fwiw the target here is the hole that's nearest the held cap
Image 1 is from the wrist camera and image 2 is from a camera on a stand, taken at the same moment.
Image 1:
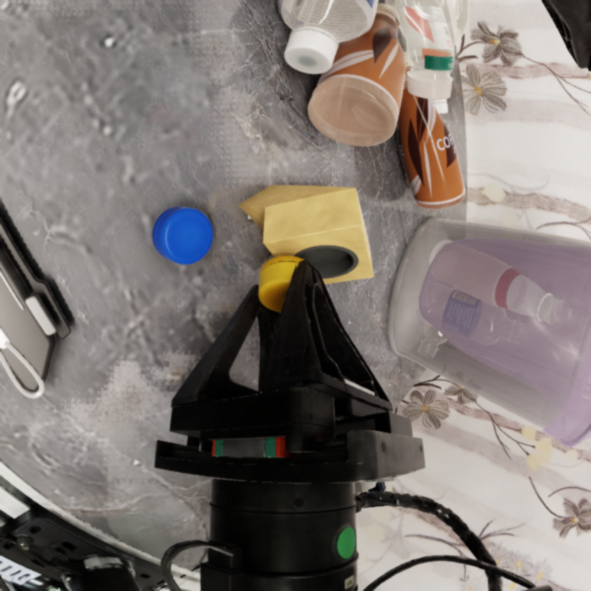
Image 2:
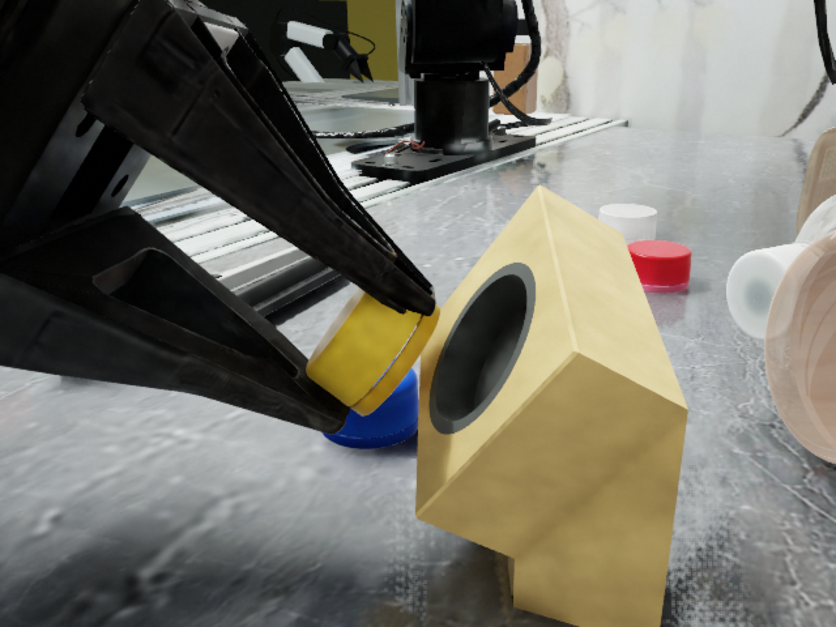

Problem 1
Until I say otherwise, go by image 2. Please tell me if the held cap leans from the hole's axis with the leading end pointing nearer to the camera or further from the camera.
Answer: Nearer

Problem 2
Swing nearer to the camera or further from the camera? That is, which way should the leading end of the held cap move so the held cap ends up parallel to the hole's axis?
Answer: Further

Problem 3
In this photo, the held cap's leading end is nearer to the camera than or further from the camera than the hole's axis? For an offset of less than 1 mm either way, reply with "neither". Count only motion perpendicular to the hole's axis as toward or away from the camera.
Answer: Further

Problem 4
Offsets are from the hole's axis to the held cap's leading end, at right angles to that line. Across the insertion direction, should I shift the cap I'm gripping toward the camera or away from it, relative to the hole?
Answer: I should shift it toward the camera.

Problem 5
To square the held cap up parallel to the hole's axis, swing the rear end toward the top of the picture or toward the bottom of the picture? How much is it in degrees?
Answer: Down, 10°

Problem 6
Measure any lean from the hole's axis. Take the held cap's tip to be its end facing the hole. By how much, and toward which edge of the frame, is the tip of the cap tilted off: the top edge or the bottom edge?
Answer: 10° toward the bottom edge

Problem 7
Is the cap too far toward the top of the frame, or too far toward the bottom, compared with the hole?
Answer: Too far toward the bottom
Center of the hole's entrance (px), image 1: (324, 263)
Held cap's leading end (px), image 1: (287, 274)
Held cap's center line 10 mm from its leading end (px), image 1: (286, 288)
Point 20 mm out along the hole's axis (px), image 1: (326, 296)
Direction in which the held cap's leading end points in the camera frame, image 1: [0.00, -0.82, 0.58]
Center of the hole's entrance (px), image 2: (478, 346)
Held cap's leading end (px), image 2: (400, 360)
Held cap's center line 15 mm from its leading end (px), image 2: (347, 322)
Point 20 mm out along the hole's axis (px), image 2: (395, 304)
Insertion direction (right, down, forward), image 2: [0.85, 0.43, 0.30]
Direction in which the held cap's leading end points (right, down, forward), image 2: [0.80, 0.58, 0.16]
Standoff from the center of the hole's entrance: 8.0 mm
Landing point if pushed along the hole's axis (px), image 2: (430, 375)
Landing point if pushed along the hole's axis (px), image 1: (287, 261)

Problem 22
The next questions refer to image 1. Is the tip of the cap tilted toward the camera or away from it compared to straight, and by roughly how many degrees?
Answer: Away from the camera, 12°
